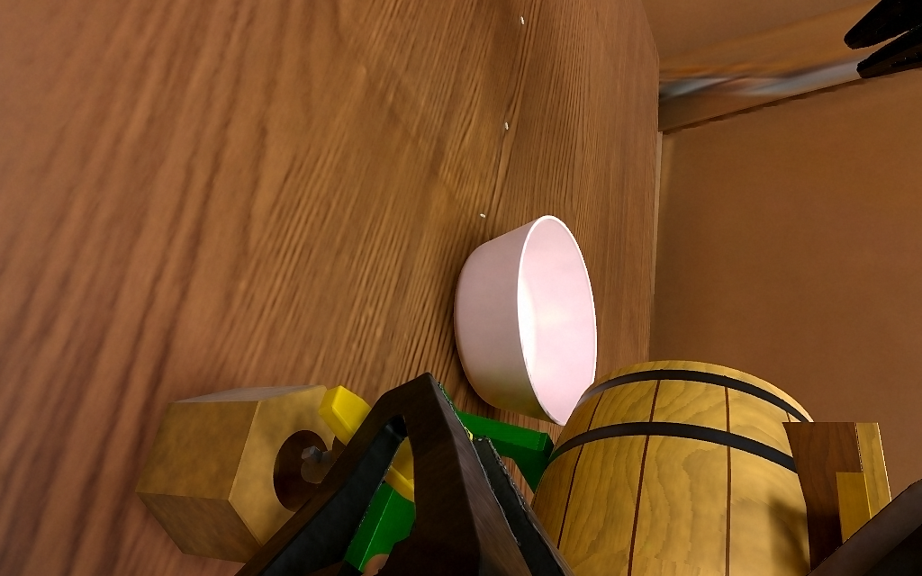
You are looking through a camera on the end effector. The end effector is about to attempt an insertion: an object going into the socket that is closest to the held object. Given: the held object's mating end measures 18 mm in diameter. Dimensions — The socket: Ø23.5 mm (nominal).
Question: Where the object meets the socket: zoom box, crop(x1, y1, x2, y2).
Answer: crop(240, 350, 460, 570)
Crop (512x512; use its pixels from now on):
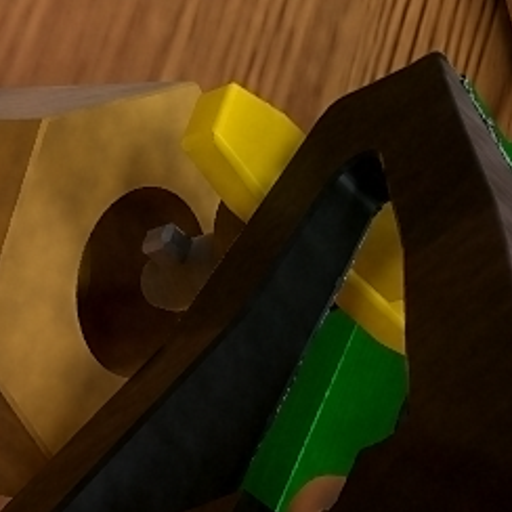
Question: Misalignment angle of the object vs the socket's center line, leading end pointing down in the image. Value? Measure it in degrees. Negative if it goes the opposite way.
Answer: 14
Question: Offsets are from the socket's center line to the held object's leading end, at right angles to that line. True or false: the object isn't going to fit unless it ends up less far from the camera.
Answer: False
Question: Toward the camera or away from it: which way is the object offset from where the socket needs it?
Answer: Toward
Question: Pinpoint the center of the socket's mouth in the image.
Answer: [145, 280]
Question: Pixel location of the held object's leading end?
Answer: [156, 283]
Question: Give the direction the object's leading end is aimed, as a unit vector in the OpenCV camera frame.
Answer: [-0.83, 0.35, 0.44]
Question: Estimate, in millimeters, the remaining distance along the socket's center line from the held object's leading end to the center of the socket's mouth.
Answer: 3 mm
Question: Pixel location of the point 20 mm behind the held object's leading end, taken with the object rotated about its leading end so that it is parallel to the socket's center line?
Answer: [281, 290]
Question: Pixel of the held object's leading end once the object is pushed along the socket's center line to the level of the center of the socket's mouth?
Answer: [137, 282]
